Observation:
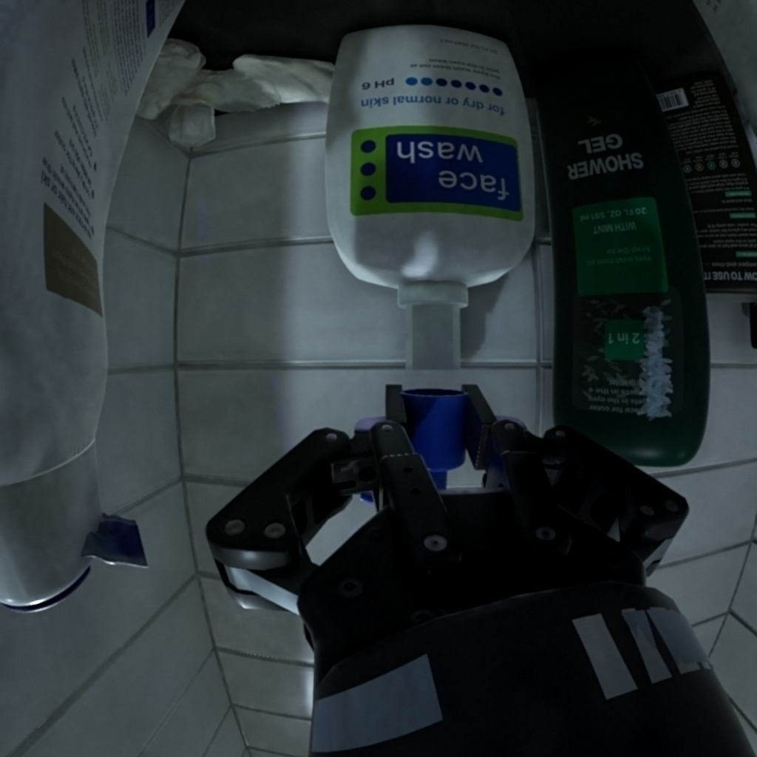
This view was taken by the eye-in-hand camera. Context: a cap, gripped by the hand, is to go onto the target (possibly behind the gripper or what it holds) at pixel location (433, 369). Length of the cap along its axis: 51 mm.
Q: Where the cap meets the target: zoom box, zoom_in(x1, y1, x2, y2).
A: zoom_in(340, 320, 520, 500)
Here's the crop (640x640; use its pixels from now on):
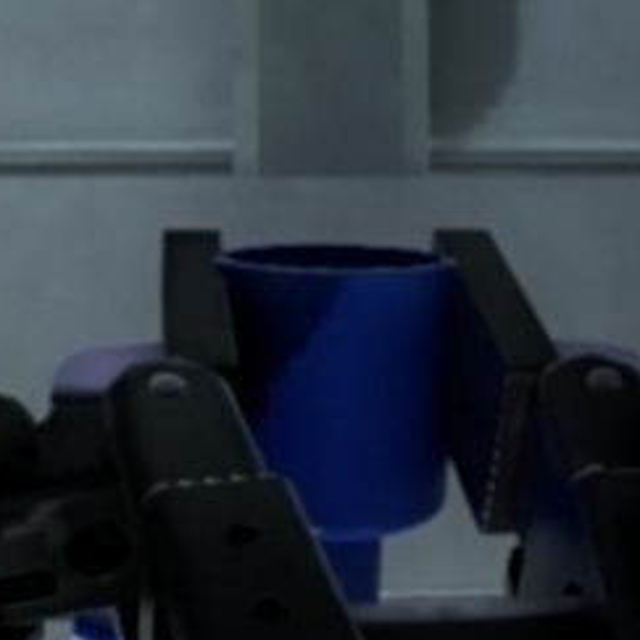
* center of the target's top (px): (331, 174)
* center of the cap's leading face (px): (333, 256)
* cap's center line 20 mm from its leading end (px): (329, 419)
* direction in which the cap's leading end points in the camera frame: [0.00, -1.00, -0.08]
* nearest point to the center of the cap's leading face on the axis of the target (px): (331, 247)
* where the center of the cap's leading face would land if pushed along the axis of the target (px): (333, 177)
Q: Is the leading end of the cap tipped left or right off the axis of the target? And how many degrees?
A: 1 degree right
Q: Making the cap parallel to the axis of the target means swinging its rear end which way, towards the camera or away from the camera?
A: towards
